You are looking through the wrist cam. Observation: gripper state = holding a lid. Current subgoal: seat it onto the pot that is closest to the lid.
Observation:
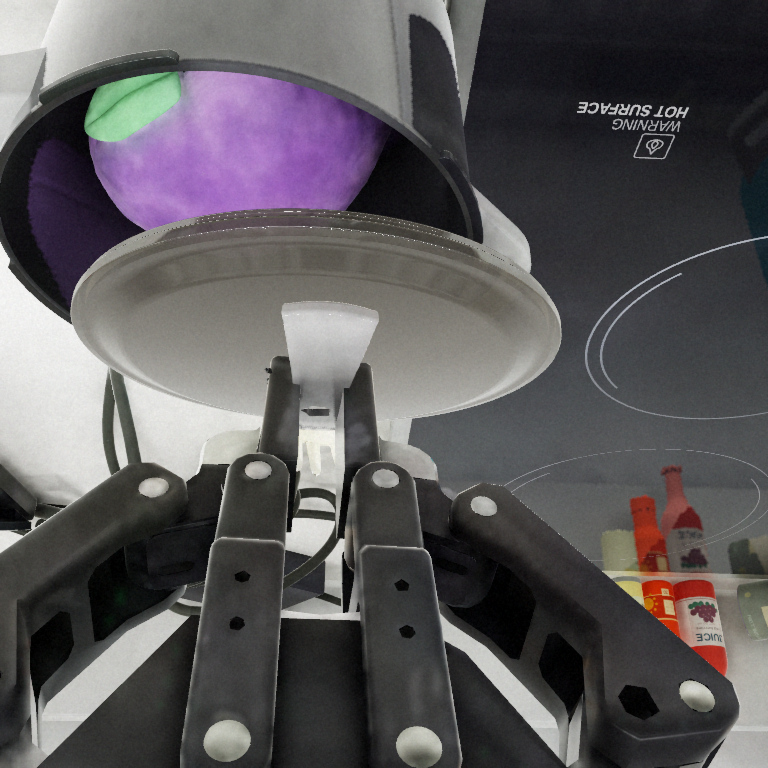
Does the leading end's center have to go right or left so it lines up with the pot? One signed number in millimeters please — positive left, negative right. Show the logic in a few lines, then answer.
Leading end at x=320, y=330, pot at x=240, y=255
Gap along the axis ≈ 16.6 mm
Pushed straight on, it lands at x=323, y=275
Its miss has a component of 84.5 px right
Scale that way ≈ 4.09 px/mm
Offset = 84.5 / 4.09 = 20.7 mm
So: 20.7

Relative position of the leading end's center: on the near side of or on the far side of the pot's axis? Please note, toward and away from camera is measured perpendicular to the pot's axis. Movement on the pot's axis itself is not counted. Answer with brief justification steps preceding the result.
Leading end at x=320, y=330, pot at x=240, y=255
Gap along the axis ≈ 16.6 mm
Pushed straight on, it lands at x=323, y=275
Its miss has a component of 11.5 px to the far side
Scale that way ≈ 2.52 px/mm
Offset = 11.5 / 2.52 = 4.6 mm
So: far side

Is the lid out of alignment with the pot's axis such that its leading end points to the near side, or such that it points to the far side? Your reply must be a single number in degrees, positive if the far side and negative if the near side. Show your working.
Leading end at x=320, y=330
20 mm back along its center line: x=316, y=409
If it were straight, that would be at x=317, y=402
The difference has a component of 7.6 px to the far side
At about 2.13 px/mm, that's 7.6 / 2.13 = 3.6 mm
Its rear end leans asin(3.6 / 20) = 10° that way, so its leading end points to the near side
So: -10

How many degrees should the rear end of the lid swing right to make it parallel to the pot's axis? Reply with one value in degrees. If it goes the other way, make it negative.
-1

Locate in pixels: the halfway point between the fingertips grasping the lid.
x=317, y=391

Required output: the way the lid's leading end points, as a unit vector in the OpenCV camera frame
[0.02, -0.94, 0.35]
